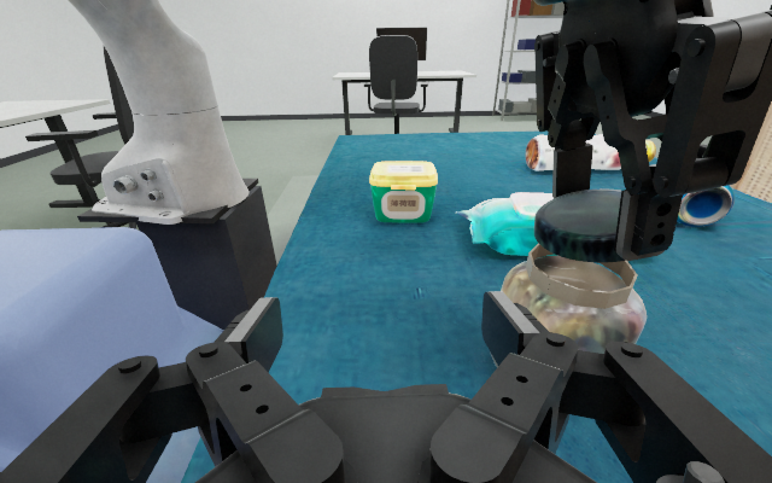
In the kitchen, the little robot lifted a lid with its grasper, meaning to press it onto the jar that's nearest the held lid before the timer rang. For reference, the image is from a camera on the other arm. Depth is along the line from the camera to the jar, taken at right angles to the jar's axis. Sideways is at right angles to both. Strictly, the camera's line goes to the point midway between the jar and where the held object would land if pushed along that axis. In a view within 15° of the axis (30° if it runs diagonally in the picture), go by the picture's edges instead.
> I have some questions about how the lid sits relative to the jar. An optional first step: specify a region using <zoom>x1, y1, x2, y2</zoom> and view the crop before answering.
<zoom>460, 180, 710, 430</zoom>
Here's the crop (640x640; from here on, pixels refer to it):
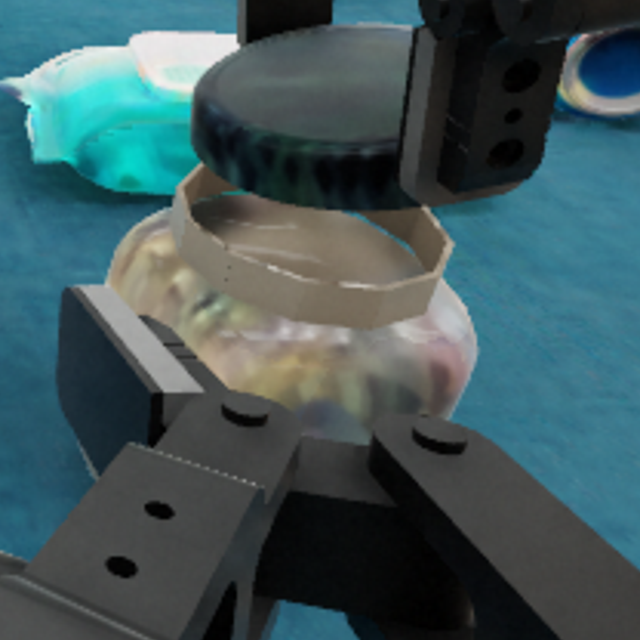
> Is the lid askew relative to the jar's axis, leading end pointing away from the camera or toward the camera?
Away
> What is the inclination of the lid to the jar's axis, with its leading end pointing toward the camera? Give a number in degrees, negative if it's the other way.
-7
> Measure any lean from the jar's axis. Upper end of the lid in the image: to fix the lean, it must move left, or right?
right
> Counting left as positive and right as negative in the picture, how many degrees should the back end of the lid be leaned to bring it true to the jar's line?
-9°
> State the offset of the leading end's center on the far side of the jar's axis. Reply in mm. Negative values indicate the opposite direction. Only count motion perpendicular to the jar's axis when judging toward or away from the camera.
7.1
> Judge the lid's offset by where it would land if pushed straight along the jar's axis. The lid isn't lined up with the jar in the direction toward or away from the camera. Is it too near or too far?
Too far
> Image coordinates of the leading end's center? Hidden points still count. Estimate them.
(340, 133)
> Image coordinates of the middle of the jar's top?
(308, 213)
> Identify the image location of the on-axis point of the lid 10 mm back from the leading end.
(344, 96)
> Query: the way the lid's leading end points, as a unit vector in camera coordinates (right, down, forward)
[0.21, 0.85, 0.49]
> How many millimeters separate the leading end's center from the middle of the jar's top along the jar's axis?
19.6 mm
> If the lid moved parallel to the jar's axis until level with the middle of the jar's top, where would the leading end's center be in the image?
(319, 202)
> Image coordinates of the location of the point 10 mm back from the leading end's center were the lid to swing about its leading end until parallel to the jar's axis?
(352, 95)
